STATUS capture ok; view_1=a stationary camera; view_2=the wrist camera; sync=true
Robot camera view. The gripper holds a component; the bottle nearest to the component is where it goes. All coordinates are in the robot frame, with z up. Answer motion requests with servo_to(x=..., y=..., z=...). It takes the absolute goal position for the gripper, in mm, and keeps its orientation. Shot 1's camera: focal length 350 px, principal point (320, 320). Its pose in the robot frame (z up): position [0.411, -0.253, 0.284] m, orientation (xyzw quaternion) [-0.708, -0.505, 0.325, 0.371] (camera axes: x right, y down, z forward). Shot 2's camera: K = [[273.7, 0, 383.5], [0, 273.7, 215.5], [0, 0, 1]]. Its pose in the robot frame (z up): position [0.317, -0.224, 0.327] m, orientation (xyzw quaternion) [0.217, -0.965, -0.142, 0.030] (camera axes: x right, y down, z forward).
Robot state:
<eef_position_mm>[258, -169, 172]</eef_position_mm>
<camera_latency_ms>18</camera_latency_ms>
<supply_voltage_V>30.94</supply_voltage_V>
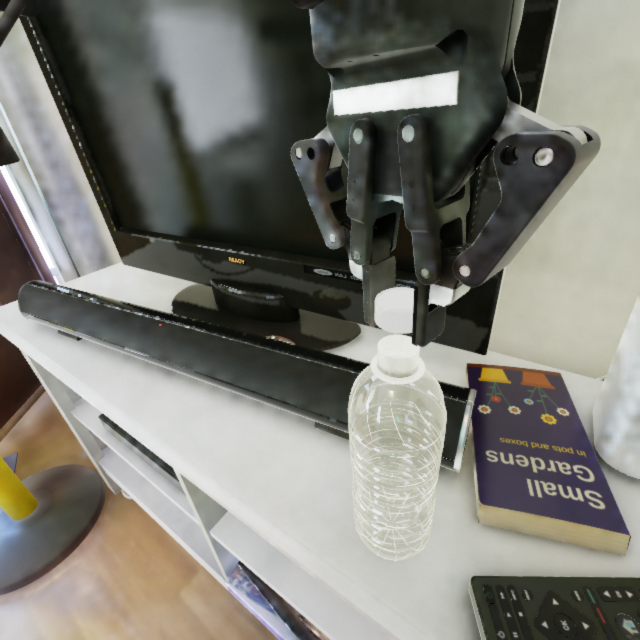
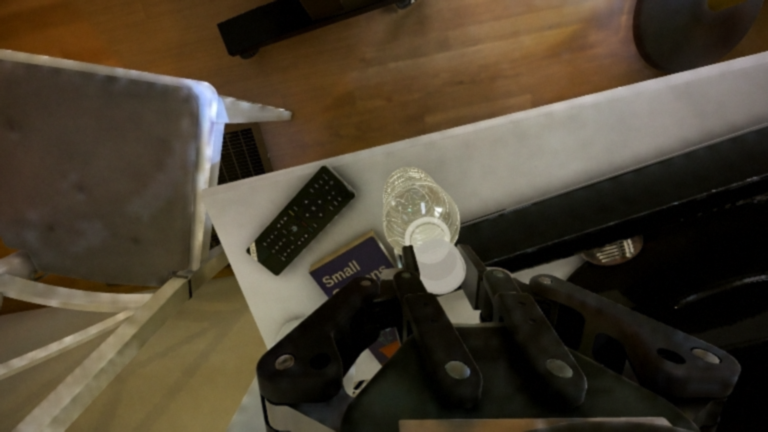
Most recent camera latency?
18 ms

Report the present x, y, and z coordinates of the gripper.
[258, -169, 172]

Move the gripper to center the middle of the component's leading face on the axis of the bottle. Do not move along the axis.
servo_to(x=259, y=-171, z=172)
